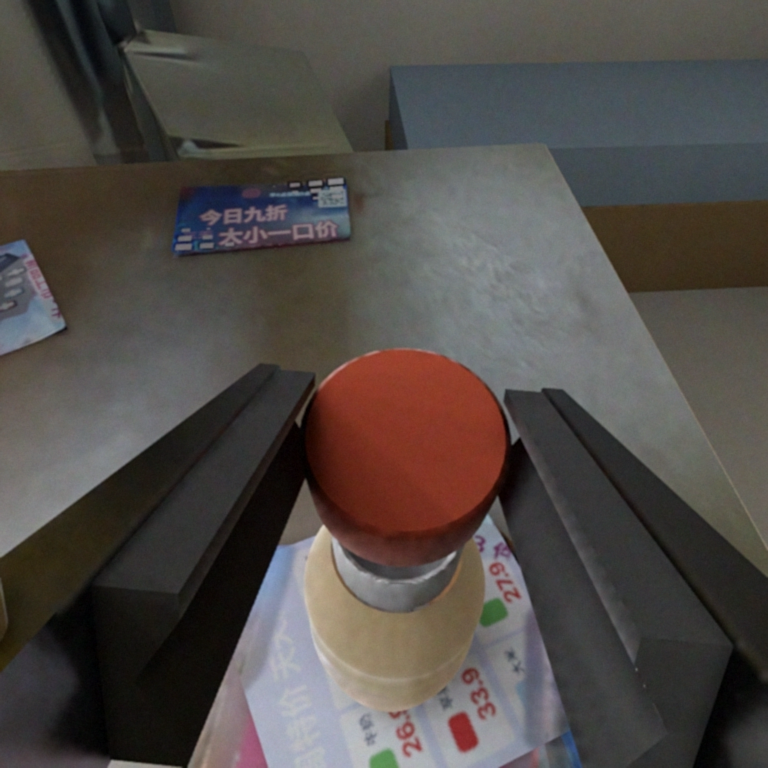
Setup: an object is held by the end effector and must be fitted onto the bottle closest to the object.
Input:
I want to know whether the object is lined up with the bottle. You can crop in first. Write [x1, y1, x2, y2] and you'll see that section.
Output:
[220, 330, 620, 730]
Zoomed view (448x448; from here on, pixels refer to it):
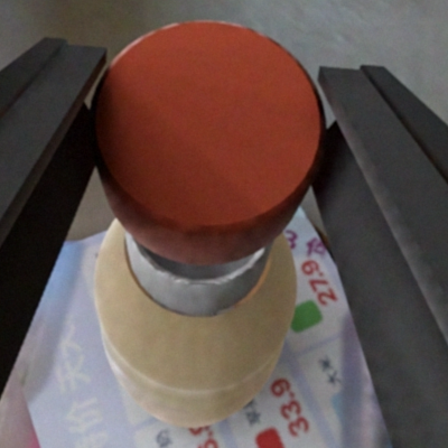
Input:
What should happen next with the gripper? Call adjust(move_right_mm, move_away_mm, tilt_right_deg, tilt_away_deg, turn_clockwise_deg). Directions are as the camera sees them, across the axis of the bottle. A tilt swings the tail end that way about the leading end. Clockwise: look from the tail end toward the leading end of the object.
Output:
adjust(0.2, 2.1, 0, 8, 0)
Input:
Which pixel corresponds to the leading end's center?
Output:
(203, 159)
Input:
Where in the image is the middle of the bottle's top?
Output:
(200, 210)
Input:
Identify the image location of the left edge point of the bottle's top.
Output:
(123, 203)
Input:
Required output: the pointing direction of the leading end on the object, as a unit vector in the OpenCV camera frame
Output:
[-0.01, 0.52, 0.85]
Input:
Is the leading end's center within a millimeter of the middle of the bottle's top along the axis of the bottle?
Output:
no
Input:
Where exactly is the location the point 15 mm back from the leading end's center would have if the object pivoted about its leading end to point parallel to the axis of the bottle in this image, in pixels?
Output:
(206, 116)
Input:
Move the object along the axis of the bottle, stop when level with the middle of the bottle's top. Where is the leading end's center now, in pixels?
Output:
(198, 219)
